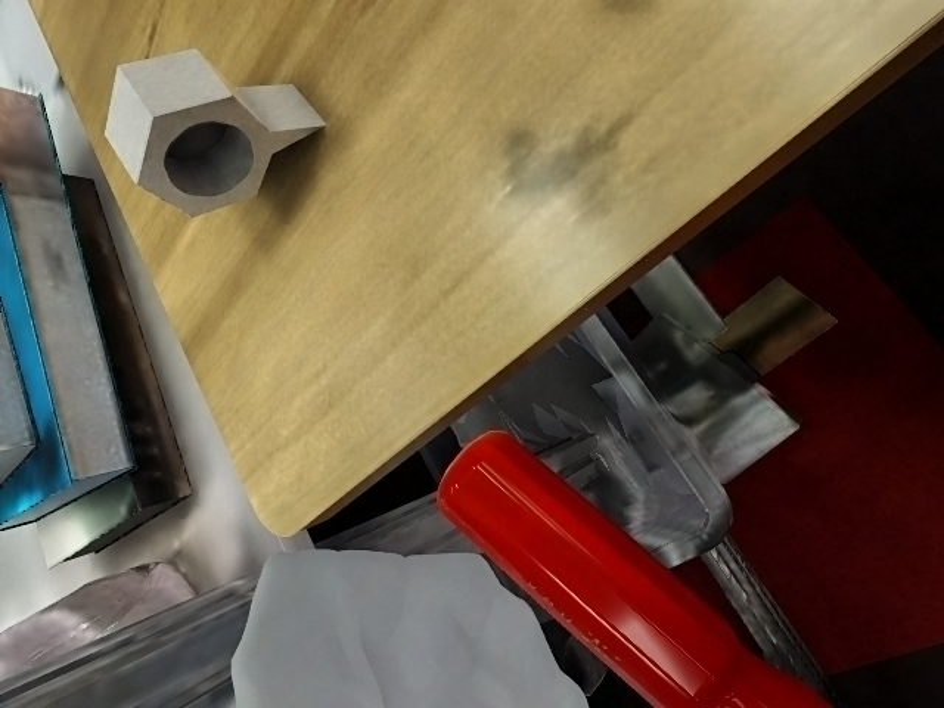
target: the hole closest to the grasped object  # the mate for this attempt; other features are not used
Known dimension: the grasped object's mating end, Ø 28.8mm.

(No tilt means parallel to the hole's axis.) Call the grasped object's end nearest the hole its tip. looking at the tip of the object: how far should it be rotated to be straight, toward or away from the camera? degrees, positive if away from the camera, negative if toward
+2°
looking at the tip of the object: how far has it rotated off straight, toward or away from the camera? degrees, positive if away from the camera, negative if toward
-2°
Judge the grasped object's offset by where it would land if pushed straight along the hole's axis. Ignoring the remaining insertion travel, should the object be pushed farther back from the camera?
No.
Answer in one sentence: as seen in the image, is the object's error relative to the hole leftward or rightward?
Its error is rightward.
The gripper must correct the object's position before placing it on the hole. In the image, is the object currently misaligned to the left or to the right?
To the right
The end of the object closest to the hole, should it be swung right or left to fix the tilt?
It should be swung right.
